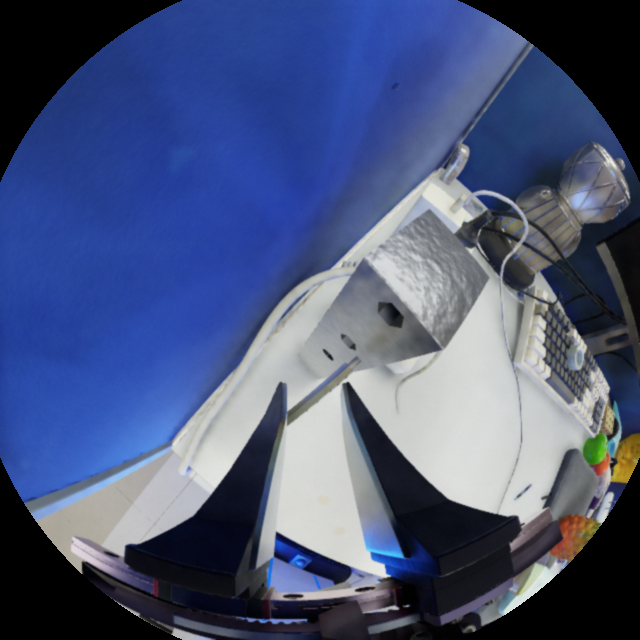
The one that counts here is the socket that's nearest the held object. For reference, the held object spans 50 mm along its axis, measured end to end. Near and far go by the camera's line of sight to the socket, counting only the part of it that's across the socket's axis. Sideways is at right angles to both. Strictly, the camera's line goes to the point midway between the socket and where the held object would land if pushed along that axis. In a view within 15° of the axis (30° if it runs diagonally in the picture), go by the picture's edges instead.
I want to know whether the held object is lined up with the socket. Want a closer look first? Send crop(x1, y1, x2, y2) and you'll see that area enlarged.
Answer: crop(270, 310, 390, 430)
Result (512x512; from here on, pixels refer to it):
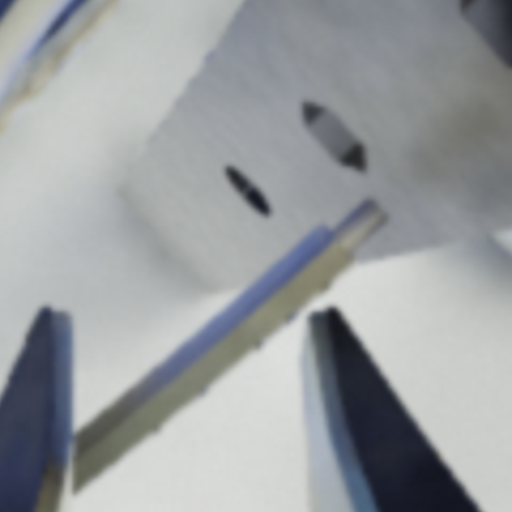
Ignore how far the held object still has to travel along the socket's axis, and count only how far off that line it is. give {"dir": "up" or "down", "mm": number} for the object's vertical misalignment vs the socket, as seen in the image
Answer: {"dir": "down", "mm": 8.0}
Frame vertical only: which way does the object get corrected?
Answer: Toward the top
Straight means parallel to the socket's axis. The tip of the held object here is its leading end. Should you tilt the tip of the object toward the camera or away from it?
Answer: away
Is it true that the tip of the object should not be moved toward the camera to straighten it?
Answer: Yes
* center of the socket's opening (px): (333,137)
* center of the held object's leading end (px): (379,207)
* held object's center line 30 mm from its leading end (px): (145,410)
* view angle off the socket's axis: 70°
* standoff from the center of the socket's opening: 2.2 mm
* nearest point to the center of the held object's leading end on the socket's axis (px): (318,152)
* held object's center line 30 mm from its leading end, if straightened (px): (145,428)
